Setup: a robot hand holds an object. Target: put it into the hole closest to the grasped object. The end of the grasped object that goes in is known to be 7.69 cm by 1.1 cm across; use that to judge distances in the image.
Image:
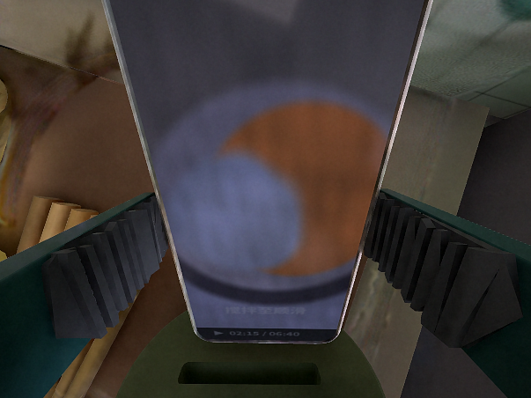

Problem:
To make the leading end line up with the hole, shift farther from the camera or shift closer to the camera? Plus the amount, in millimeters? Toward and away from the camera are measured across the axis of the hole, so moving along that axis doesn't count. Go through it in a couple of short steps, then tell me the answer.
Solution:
Leading end at (265, 335), hole at (248, 372)
Gap along the axis ≈ 19.0 mm
Pushed straight in, it lands at (265, 359)
Its miss has a component of 12.2 px farther from the camera
Scale that way ≈ 1.76 px/mm
Offset = 12.2 / 1.76 = 6.9 mm
Final answer: closer, 6.9 mm

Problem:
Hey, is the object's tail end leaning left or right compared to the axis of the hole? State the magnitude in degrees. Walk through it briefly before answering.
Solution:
Leading end at (265, 335)
50 mm back along its center line: (264, 268)
If it were straight, that would be at (263, 256)
The difference has a component of 0.2 px left
At about 2.13 px/mm, that's 0.2 / 2.13 = 0.1 mm
Its tail end leans asin(0.1 / 50) = 0° that way
Final answer: 0°

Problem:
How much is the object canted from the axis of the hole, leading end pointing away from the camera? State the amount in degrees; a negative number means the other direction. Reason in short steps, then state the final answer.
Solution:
Leading end at (265, 335)
50 mm back along its center line: (264, 268)
If it were straight, that would be at (263, 256)
The difference has a component of 11.1 px closer to the camera
At about 1.14 px/mm, that's 11.1 / 1.14 = 9.7 mm
Its tail end leans asin(9.7 / 50) = 11° that way, so its leading end points farther from the camera
Final answer: 11

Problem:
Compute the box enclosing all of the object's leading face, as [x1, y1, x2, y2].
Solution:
[206, 325, 325, 345]

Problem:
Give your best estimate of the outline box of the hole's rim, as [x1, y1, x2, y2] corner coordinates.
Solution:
[176, 361, 322, 384]

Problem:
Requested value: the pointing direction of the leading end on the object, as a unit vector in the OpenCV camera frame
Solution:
[0.03, 0.88, 0.48]

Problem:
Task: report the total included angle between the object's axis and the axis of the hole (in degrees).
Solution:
11°
